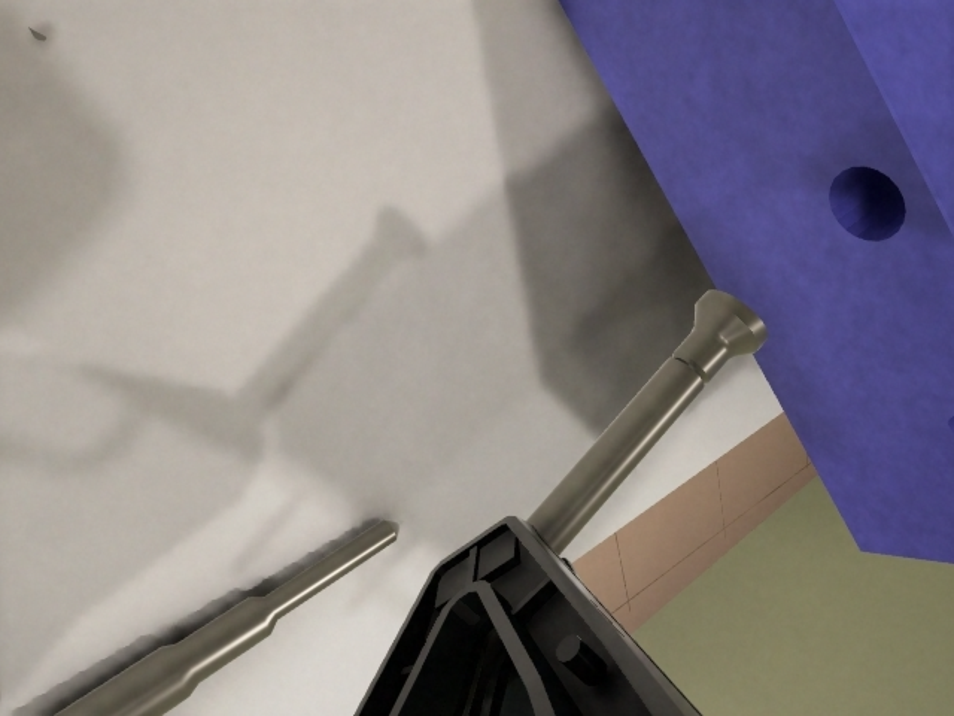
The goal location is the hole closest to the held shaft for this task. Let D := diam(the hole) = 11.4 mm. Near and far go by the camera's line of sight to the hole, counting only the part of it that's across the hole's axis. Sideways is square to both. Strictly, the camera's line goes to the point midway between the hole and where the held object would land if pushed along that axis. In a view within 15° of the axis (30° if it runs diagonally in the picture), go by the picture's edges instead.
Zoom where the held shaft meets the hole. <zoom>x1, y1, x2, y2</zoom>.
<zoom>384, 10, 954, 580</zoom>
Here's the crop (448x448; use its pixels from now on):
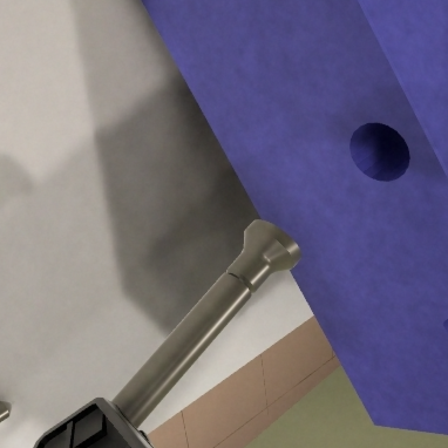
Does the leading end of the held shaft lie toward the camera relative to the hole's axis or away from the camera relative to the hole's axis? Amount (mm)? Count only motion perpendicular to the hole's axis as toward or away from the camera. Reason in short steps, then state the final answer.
Leading end at [277, 238], hole at [378, 152]
Gap along the axis ≈ 25.3 mm
Pushed straight in, it lands at [365, 171]
Its miss has a component of 22.5 px away from the camera
Scale that way ≈ 4.52 px/mm
Offset = 22.5 / 4.52 = 5.0 mm
Final answer: 5.0 mm away
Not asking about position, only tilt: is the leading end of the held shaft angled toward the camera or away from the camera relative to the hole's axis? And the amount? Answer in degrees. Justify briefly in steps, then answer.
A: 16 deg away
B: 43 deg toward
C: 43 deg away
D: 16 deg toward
If it were straight, the held shaft would be seen about 51° from end-on
It's seen about 67° from end-on
Its back end leans 67 - 51 = 16° away from the camera, so its leading end points toward the camera
Final answer: D
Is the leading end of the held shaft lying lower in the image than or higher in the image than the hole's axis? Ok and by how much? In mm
1.4 mm lower
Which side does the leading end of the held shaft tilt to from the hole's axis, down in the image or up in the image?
up
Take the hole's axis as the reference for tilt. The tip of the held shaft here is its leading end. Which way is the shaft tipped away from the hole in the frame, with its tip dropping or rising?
rising
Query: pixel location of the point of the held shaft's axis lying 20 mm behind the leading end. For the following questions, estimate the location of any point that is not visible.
[202, 324]
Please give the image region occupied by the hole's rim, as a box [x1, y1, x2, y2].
[350, 122, 409, 181]
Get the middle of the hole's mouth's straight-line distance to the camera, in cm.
12.9 cm
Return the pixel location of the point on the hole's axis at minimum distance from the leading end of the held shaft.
[288, 220]
